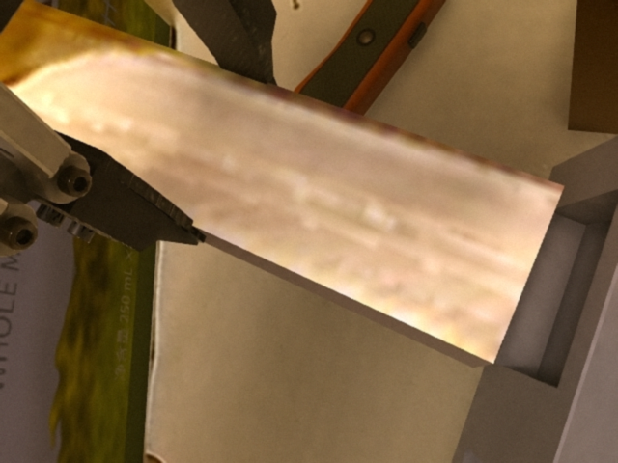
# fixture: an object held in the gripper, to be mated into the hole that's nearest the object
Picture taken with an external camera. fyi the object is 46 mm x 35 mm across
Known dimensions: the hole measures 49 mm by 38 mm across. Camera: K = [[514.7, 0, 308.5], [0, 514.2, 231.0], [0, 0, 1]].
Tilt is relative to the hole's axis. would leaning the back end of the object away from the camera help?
no

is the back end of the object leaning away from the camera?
yes

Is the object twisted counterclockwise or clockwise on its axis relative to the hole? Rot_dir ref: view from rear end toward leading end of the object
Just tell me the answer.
counterclockwise

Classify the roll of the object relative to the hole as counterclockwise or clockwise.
counterclockwise

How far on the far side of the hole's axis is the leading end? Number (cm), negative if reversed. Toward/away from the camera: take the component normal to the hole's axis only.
-0.1

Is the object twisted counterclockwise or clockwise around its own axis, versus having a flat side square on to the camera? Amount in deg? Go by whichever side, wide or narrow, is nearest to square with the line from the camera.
14.1° counterclockwise

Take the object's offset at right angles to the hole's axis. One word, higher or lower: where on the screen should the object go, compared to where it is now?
higher

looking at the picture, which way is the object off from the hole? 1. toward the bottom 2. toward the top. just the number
1

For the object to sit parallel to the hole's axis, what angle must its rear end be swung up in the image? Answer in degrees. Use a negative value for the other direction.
-1.4
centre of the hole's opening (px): (551, 285)
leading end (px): (514, 285)
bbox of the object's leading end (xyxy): [473, 186, 564, 367]
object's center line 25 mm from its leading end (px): (425, 248)
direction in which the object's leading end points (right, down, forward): [0.88, 0.38, -0.27]
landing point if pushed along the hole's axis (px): (548, 298)
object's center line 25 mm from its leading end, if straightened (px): (425, 251)
